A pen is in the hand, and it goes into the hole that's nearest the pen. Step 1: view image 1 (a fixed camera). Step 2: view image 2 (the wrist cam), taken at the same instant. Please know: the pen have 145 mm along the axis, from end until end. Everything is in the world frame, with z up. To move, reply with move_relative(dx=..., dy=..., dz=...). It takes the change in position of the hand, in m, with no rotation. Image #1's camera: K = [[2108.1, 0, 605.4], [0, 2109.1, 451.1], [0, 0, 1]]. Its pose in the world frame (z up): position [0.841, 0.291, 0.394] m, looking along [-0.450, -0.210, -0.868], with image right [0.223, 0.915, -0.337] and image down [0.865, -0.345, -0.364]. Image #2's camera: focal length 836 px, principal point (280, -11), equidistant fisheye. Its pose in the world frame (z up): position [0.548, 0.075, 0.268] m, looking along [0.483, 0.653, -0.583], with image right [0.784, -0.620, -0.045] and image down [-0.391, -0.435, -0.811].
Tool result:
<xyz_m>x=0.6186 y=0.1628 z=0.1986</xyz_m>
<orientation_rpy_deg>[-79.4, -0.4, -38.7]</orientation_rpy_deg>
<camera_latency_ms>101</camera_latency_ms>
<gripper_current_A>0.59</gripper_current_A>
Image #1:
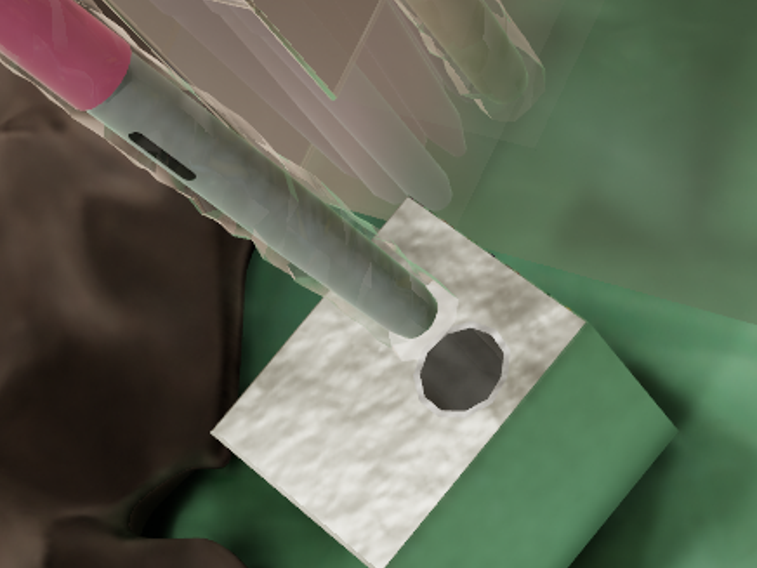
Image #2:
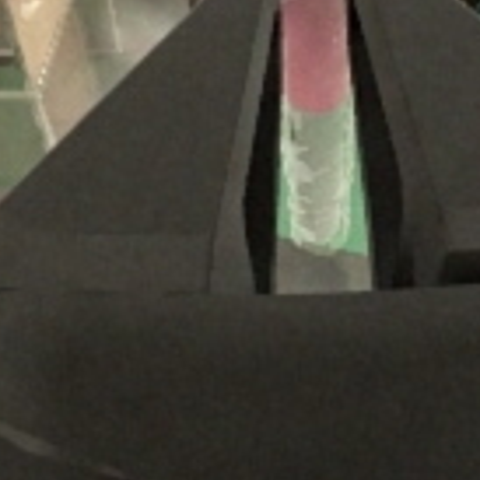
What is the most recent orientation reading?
[-79.4, -0.4, -38.7]
